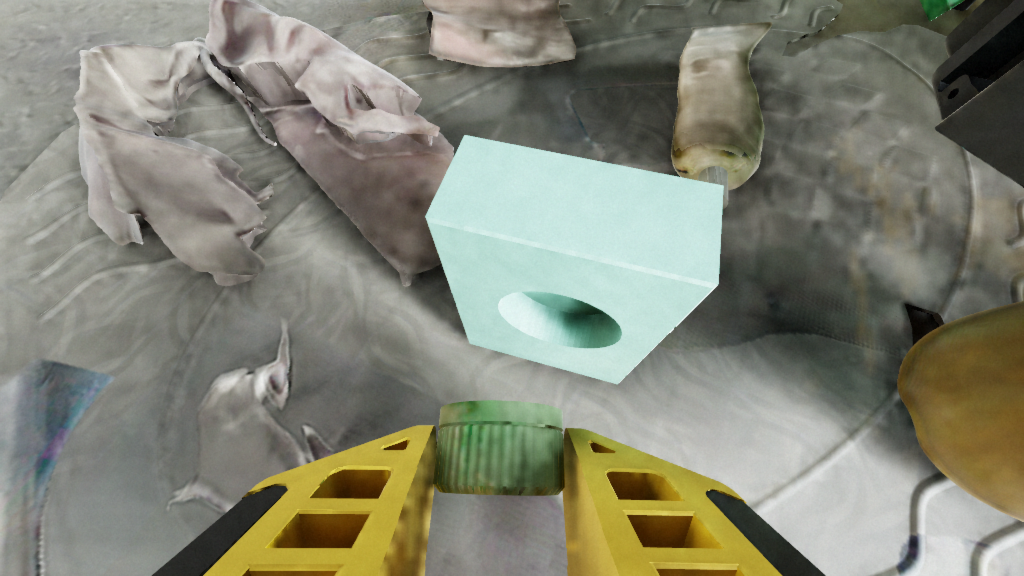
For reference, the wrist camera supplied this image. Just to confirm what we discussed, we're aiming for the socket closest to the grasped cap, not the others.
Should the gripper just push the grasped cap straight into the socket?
No. Tilt the grasped cap's rear end 15° to the left, pivoting on its leading end. Move the grasped cap 7.4 mm to the right and 7.7 mm toward the viewer. Then push it straight in.
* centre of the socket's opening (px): [557, 323]
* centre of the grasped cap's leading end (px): [501, 411]
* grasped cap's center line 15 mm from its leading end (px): [499, 482]
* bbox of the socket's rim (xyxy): [498, 291, 621, 348]
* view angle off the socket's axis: 67°
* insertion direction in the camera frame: [0.28, -0.86, 0.43]
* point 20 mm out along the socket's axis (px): [537, 404]
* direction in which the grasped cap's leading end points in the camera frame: [0.02, -0.89, 0.45]
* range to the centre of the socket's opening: 9.4 cm
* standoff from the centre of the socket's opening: 22.5 mm
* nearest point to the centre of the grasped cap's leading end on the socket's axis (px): [534, 416]
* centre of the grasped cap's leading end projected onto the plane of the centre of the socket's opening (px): [526, 326]
